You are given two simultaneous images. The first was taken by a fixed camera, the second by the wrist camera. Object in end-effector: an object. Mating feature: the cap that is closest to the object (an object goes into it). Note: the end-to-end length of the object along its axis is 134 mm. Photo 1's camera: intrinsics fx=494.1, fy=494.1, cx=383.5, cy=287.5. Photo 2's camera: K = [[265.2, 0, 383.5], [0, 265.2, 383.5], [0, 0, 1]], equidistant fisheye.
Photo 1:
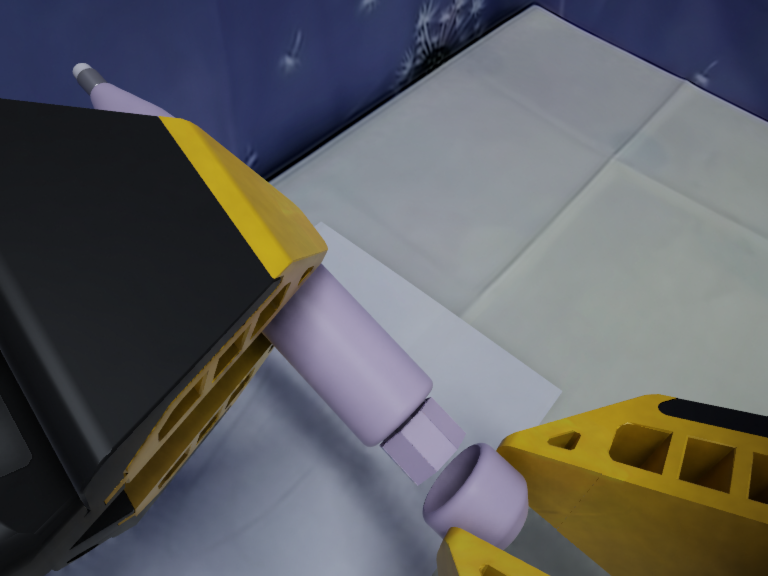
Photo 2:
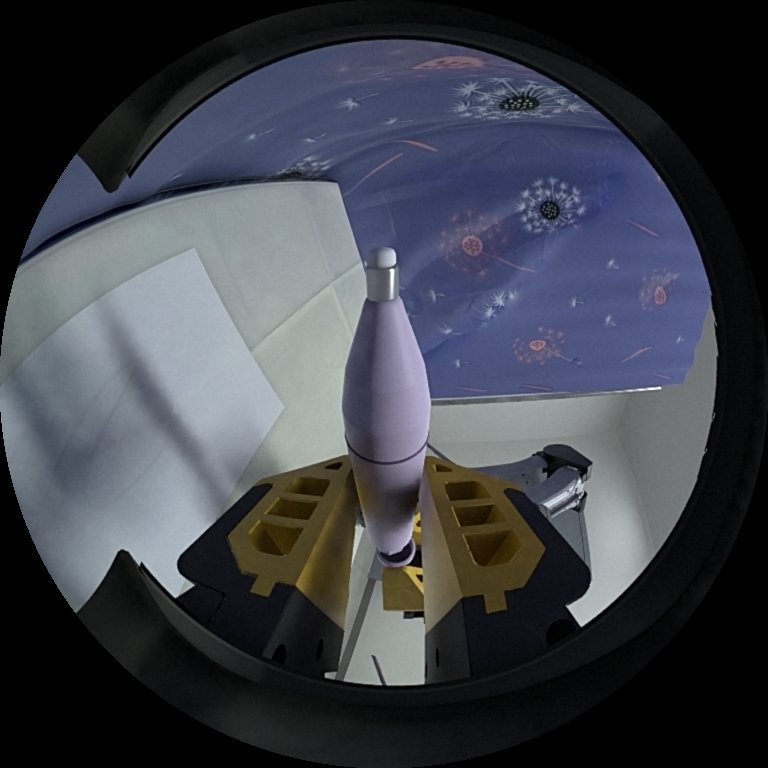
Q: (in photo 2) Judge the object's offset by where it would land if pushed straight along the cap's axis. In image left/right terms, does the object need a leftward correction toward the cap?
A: No
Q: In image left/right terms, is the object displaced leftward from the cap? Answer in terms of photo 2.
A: Yes
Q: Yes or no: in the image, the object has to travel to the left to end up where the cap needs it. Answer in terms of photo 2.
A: No
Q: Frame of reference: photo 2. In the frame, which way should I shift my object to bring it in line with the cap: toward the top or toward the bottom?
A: bottom
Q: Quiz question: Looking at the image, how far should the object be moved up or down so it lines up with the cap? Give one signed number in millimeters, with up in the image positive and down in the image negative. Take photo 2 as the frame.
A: -3.1 mm
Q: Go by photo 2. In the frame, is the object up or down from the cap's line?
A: It's up from the line in the frame.
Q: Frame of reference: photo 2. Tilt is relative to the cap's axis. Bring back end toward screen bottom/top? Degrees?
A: Toward screen bottom, 5°
